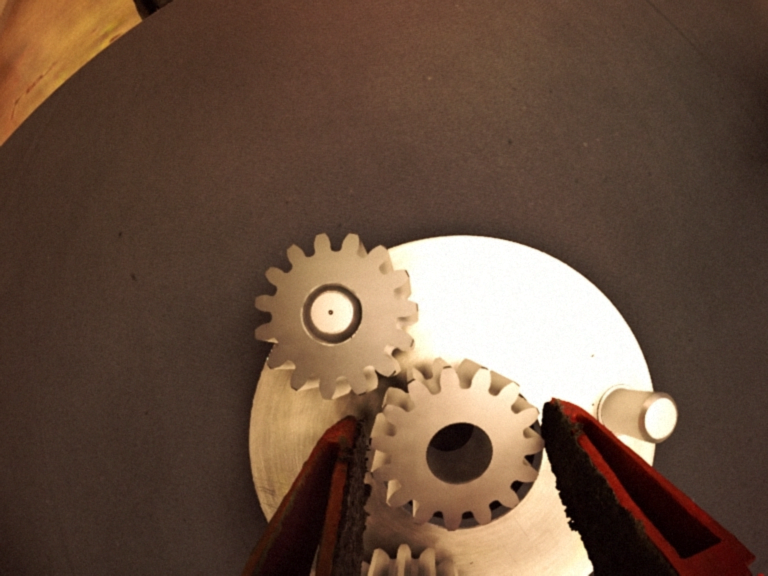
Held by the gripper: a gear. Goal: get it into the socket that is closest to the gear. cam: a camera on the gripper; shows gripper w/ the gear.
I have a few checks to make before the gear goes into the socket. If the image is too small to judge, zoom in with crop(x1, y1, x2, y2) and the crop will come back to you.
crop(290, 226, 640, 576)
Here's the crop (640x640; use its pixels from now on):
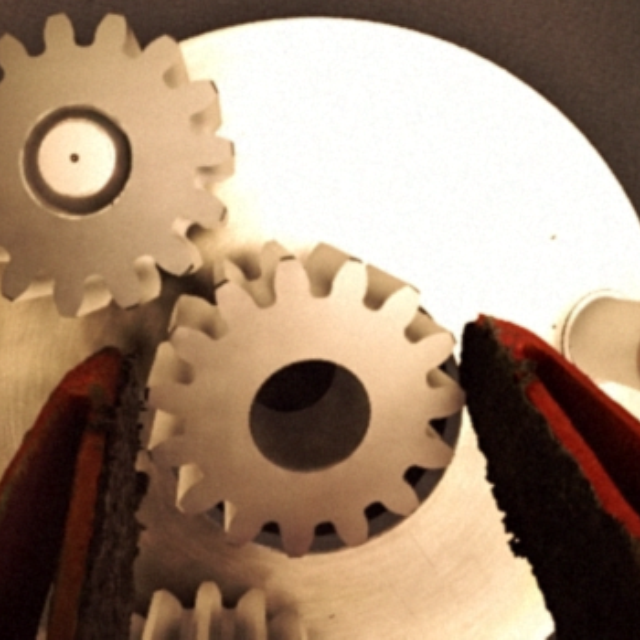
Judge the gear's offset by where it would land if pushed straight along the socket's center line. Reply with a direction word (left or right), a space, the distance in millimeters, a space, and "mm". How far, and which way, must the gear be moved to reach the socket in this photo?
right 4.9 mm
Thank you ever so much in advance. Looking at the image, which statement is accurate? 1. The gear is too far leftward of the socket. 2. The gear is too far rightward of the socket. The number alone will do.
1
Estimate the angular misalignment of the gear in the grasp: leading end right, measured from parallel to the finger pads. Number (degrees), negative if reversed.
0
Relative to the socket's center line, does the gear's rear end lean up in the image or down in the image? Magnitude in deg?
down, 5°
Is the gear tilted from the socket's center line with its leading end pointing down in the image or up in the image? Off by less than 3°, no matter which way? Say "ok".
up
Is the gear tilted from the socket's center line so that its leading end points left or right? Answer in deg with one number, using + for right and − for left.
-2
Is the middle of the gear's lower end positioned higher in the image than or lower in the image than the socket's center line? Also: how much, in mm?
higher, 9.3 mm
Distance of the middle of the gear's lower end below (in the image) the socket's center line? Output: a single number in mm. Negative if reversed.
-9.3
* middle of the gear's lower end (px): [289, 367]
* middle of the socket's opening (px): [316, 417]
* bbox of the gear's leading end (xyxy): [158, 239, 415, 485]
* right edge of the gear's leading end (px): [416, 361]
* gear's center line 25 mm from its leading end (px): [310, 416]
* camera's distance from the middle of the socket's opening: 12.4 cm
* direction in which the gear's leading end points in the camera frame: [0.05, 0.09, 0.99]
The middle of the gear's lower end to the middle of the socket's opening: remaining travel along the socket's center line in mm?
Hard to tell from nearly end-on: probably 0 to 9 mm. A side view would help.
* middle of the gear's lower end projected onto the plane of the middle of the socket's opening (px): [287, 364]
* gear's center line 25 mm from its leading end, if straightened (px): [303, 399]
